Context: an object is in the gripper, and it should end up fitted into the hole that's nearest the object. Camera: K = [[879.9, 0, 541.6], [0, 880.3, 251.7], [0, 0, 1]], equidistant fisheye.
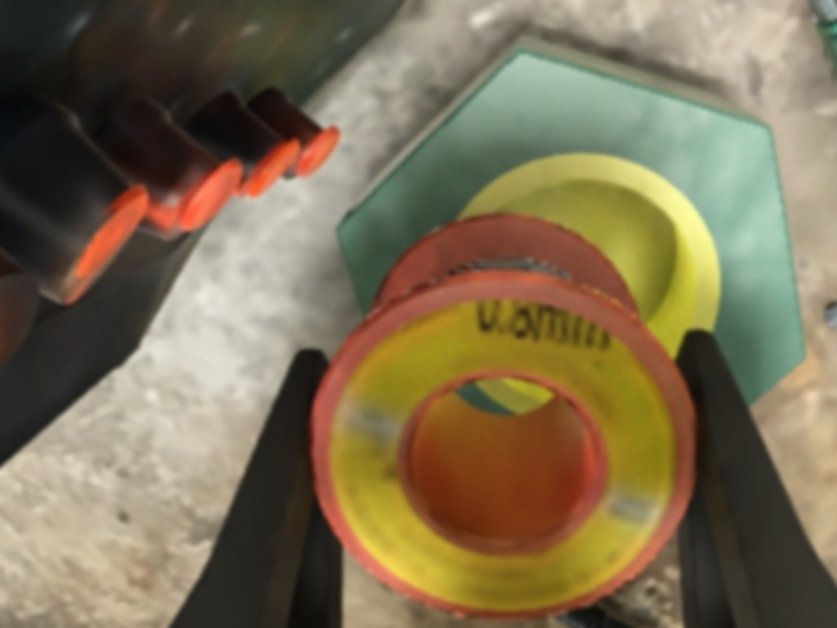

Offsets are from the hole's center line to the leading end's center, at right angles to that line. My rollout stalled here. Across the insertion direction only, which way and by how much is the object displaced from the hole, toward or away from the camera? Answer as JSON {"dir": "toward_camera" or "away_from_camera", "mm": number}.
{"dir": "toward_camera", "mm": 1.8}
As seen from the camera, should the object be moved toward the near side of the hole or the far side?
far
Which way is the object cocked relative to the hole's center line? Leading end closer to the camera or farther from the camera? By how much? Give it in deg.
6.0° farther
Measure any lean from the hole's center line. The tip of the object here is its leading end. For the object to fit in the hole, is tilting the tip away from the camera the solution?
No
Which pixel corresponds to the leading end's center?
(505, 352)
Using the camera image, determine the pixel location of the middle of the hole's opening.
(580, 298)
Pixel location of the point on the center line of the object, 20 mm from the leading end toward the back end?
(502, 395)
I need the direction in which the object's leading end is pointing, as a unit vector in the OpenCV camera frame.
[-0.02, -0.20, 0.98]
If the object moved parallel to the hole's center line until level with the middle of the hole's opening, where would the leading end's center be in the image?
(510, 291)
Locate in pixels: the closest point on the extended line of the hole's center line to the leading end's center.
(588, 359)
